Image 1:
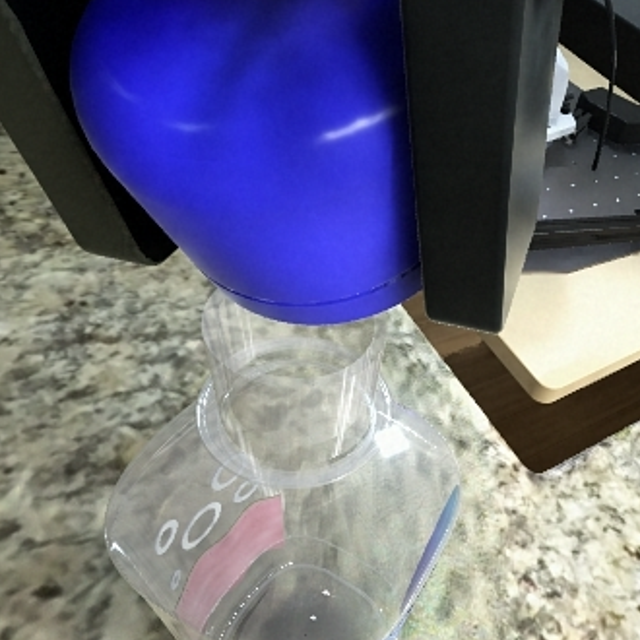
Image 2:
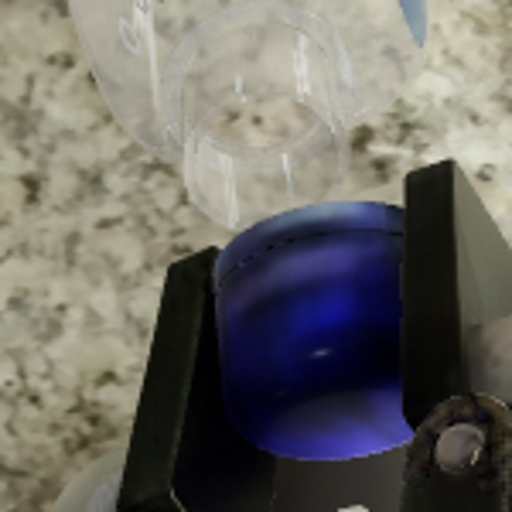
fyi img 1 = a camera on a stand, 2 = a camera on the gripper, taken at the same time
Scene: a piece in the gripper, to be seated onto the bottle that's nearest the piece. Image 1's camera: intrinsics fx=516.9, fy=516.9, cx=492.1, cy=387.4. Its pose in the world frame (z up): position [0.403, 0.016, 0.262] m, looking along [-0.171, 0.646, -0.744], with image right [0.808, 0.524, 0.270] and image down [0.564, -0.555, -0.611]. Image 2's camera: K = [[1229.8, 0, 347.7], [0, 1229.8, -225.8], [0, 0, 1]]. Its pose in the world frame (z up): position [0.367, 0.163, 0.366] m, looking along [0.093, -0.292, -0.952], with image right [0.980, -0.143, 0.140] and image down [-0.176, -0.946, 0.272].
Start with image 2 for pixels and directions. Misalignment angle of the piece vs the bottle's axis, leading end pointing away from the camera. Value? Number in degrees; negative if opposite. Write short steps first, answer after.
Leading end at (329, 260)
20 mm back along its center line: (348, 418)
If it were straight, that would be at (351, 371)
The difference has a component of 58.6 px further from the camera
At about 6.85 px/mm, that's 58.6 / 6.85 = 8.6 mm
Its back end leans asin(8.6 / 20) = 25° that way, so its leading end points nearer to the camera
=> -25
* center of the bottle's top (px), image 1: (299, 320)
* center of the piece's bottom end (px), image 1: (335, 201)
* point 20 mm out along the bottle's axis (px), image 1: (297, 199)
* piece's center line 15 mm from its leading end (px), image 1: (276, 74)
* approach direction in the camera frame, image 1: [-0.27, 0.61, 0.74]
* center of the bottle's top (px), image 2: (267, 162)
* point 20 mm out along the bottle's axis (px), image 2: (278, 247)
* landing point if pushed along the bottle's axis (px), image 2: (310, 158)
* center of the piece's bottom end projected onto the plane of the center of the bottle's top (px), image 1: (327, 347)
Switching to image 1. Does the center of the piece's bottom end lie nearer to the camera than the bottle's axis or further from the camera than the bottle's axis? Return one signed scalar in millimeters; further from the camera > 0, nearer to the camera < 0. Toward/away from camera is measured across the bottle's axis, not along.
-5.0
